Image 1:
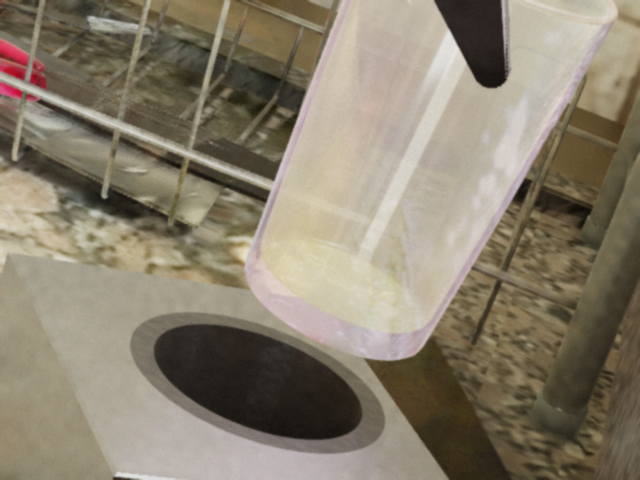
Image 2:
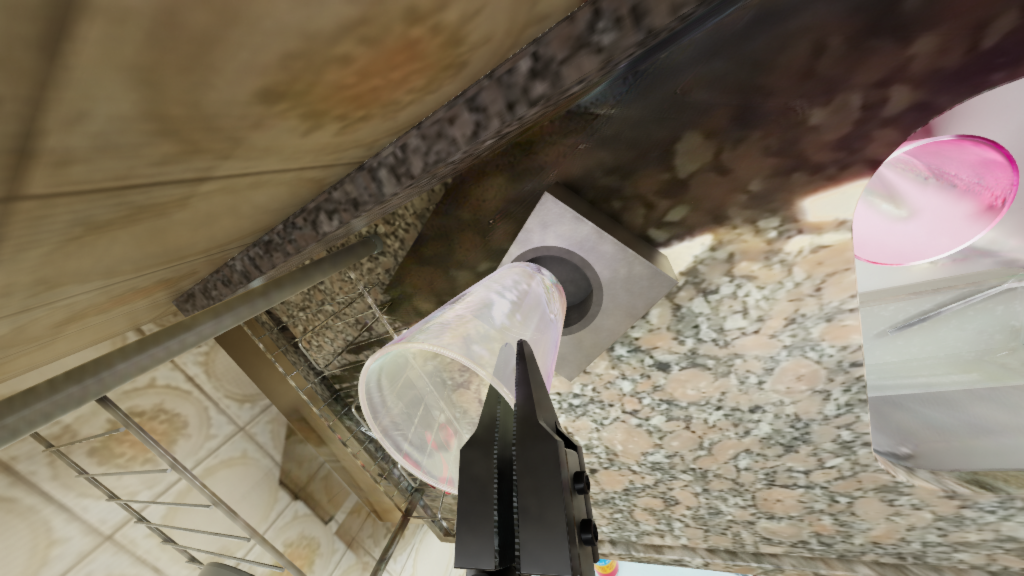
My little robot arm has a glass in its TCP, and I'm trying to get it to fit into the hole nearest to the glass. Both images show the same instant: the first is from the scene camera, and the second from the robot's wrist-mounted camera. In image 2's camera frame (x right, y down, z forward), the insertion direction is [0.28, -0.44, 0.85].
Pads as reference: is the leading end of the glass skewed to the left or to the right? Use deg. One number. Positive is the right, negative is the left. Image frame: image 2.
3

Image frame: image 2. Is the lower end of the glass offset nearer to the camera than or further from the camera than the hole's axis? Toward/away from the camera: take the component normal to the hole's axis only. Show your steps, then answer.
Image 2: leading end at (525, 300), hole at (550, 294)
Image 1: leading end at (331, 308), hole at (258, 379)
Let g be the gap along the axis, d the offset away from image 2's camera, and s the offset to the right in image 2
s ≈ -14.1 mm
In image 2 it looks 9.4 mm out along the axis: 0.49 g + 0.87 d + 0.06 s = 9.4
In image 1 it looks 25.8 mm out along the axis: 0.91 g + 0.32 d - 0.27 s = 25.8
Solving: g = 25.0 mm, d = -2.3 mm
Final answer: nearer

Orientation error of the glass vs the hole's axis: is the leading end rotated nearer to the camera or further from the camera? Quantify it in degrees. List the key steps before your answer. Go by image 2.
If it were straight, the glass would be seen about 32° from end-on
It's seen about 29° from end-on
Its tail end leans 32 - 29 = 3° nearer to the camera, so its leading end points further from the camera
Final answer: 3° further

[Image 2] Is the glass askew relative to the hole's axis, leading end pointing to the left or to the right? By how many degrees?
3° right

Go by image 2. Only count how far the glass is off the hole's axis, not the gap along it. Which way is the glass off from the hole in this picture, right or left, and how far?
Left, 14.1 mm

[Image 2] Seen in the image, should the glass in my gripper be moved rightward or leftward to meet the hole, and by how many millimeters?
Rightward, 14.1 mm
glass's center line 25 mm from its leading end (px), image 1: (368, 233)
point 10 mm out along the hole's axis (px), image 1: (270, 349)
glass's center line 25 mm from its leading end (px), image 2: (514, 317)
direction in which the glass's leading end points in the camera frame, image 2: [0.32, -0.37, 0.87]
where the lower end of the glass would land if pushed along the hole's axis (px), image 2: (534, 284)
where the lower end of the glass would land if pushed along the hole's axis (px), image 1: (302, 384)

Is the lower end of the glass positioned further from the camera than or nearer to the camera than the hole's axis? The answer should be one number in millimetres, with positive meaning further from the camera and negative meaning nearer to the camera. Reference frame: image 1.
7.4

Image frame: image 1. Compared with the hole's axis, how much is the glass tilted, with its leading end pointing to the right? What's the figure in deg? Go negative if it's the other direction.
-4
